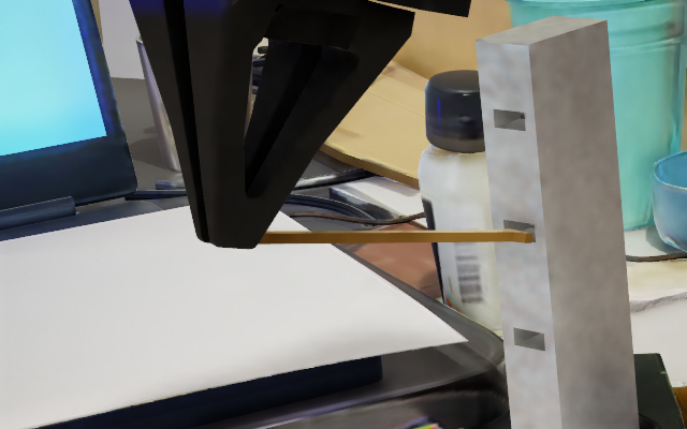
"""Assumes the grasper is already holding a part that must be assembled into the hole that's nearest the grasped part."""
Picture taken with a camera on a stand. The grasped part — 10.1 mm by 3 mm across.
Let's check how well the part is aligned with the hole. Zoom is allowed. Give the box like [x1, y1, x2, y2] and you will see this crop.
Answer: [430, 160, 600, 330]
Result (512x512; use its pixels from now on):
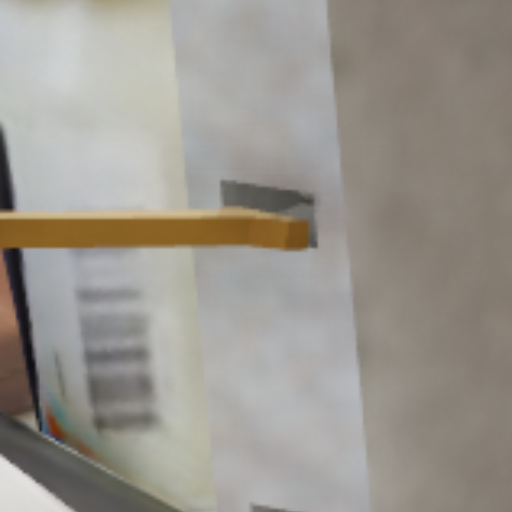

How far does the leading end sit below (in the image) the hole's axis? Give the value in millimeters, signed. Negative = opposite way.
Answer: 2

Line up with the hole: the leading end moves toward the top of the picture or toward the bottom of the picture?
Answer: Up

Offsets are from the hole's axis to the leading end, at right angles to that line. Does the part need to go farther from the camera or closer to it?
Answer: Farther from the camera, by 3 mm.

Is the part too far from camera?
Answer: No

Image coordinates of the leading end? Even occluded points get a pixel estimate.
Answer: (274, 228)

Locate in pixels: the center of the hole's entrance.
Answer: (268, 213)

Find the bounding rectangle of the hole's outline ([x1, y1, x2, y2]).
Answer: [219, 179, 318, 248]

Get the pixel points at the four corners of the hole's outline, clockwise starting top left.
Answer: (219, 179), (313, 193), (318, 248), (224, 233)

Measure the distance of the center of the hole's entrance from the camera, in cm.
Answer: 74.4 cm

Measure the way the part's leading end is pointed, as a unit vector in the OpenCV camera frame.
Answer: [0.76, 0.00, 0.65]

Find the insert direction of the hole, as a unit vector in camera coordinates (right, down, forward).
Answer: [0.71, -0.25, 0.65]

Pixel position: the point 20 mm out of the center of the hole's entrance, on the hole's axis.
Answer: (136, 264)

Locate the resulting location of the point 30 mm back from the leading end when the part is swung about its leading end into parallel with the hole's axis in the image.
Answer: (73, 306)

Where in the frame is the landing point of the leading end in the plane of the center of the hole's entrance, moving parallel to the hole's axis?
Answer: (294, 220)

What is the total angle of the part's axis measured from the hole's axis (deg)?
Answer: 15°
